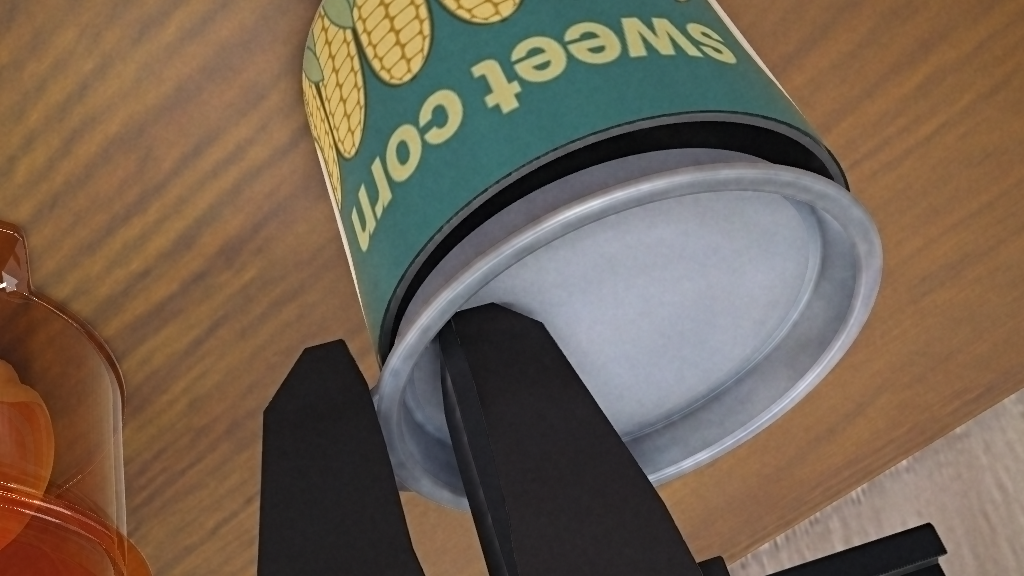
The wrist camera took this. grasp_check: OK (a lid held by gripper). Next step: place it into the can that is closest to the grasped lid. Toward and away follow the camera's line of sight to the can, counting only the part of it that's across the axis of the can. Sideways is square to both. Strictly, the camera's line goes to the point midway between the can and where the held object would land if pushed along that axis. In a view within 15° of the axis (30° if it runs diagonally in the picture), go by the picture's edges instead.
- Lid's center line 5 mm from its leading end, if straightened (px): (626, 350)
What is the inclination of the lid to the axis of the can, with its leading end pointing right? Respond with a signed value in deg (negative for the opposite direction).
0
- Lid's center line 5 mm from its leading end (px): (626, 350)
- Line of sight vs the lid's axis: 56°
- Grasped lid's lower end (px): (612, 321)
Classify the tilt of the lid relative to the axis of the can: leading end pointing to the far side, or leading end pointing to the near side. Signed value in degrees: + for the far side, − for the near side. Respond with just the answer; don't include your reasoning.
-1
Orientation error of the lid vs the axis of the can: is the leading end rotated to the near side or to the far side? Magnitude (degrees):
Near side, 1°
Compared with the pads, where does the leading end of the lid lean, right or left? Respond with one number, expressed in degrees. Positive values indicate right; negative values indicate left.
0
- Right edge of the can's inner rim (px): (840, 199)
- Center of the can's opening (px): (621, 306)
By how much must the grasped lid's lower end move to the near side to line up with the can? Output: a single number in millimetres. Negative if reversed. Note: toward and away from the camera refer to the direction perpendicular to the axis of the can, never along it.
0.4
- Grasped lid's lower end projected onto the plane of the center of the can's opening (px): (608, 314)
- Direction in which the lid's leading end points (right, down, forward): [-0.30, -0.73, 0.61]
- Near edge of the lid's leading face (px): (542, 183)
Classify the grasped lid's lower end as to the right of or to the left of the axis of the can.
Left
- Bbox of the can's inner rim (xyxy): [389, 116, 839, 446]
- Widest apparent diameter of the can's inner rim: 480 px
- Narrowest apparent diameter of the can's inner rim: 277 px
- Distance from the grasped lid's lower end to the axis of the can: 1.9 mm
